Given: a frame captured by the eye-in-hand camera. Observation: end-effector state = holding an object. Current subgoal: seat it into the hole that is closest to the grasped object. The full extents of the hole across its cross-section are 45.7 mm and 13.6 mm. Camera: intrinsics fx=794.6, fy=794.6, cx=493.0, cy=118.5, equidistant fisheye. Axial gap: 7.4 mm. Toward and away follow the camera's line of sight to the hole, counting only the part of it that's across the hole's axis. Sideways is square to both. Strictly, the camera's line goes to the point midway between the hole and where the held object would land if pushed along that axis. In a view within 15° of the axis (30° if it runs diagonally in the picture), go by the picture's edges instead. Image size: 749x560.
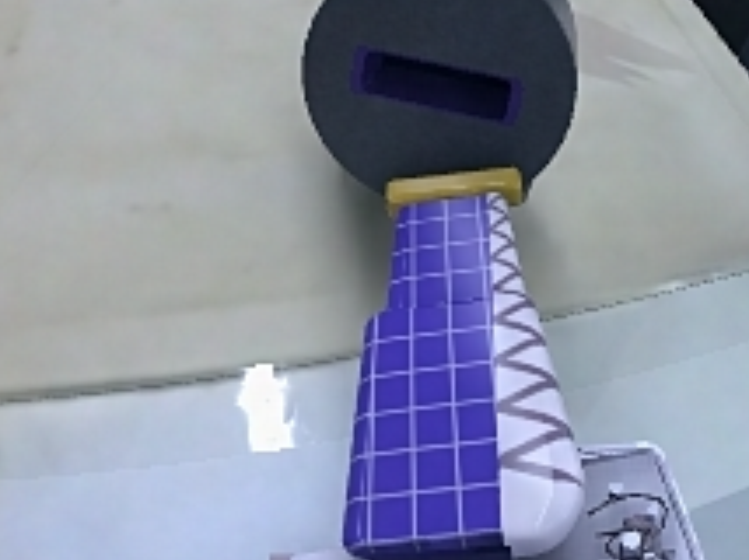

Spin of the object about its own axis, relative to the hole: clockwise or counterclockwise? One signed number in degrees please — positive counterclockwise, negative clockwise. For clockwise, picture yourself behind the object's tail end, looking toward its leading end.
15
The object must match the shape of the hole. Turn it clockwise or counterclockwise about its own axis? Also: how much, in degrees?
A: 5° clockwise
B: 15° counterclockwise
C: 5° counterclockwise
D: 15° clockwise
D
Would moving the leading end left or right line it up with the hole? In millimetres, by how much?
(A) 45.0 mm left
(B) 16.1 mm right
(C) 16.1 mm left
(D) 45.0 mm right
C
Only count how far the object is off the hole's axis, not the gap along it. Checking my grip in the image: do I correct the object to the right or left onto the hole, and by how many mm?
Left, 16.1 mm
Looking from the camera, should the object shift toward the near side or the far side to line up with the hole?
Near side
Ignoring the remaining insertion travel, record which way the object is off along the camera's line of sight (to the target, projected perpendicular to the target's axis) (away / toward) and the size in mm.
Away, 23.9 mm
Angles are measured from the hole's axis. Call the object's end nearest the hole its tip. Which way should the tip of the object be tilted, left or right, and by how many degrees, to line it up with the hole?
Right, 15 degrees
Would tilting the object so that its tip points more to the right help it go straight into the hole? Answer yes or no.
yes
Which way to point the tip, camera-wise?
Away from the camera.
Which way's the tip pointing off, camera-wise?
Toward the camera.
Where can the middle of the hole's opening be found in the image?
(435, 86)
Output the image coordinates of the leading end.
(453, 181)
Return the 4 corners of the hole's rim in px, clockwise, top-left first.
(365, 49), (513, 81), (504, 122), (359, 91)
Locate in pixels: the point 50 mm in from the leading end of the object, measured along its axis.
(461, 306)
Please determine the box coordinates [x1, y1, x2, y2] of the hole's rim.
[359, 49, 513, 122]
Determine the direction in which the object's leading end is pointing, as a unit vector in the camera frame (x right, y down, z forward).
[-0.08, -0.58, 0.81]
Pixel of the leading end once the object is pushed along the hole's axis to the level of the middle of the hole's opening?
(456, 171)
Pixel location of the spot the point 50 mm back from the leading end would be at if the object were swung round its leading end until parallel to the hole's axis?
(424, 268)
